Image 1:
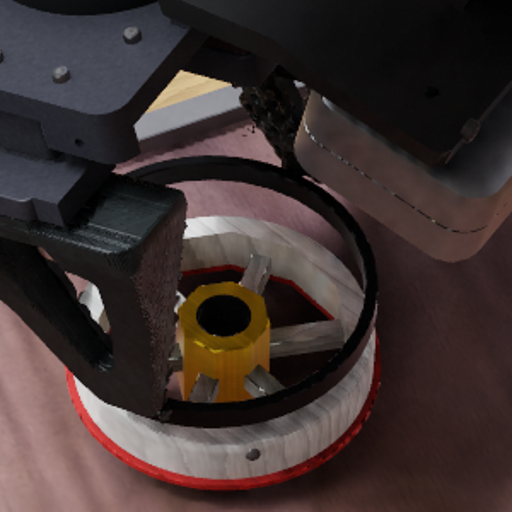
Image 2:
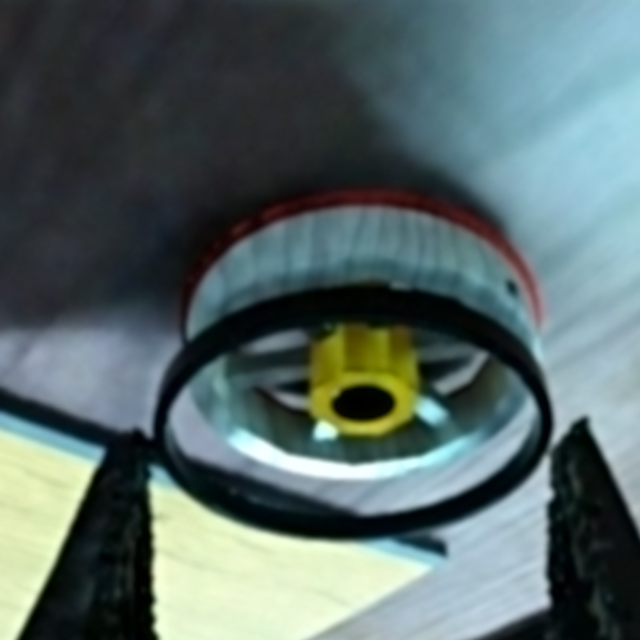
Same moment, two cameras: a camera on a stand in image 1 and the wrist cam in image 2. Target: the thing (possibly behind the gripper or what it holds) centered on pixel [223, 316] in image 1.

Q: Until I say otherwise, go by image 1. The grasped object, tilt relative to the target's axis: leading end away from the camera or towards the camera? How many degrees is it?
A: 0°
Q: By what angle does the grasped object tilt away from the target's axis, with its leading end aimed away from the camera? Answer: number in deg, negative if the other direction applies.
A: 0
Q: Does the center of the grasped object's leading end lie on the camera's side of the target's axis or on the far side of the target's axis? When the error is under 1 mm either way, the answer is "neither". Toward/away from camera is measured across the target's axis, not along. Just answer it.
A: Far side
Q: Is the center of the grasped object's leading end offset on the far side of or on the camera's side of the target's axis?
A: Far side
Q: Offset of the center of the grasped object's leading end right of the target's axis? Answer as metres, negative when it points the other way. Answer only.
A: -0.0027
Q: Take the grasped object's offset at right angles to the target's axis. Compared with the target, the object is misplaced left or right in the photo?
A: Left
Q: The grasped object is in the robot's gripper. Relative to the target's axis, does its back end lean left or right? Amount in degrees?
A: 0°
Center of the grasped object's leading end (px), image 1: (211, 297)
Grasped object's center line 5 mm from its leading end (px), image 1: (211, 282)
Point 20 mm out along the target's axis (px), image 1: (224, 256)
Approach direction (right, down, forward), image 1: [0.01, 0.65, 0.76]
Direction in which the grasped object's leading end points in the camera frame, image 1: [0.02, 0.65, 0.76]
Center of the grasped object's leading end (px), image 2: (353, 425)
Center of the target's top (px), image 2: (364, 404)
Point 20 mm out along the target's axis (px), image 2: (367, 501)
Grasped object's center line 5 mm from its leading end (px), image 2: (353, 448)
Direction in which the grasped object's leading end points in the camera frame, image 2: [-0.05, -0.81, 0.59]
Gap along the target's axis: 0.0016 m
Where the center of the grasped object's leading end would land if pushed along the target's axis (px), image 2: (352, 418)
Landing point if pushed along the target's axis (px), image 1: (211, 301)
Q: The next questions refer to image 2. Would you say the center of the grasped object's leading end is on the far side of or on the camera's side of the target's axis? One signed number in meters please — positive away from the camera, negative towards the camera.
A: 0.0043
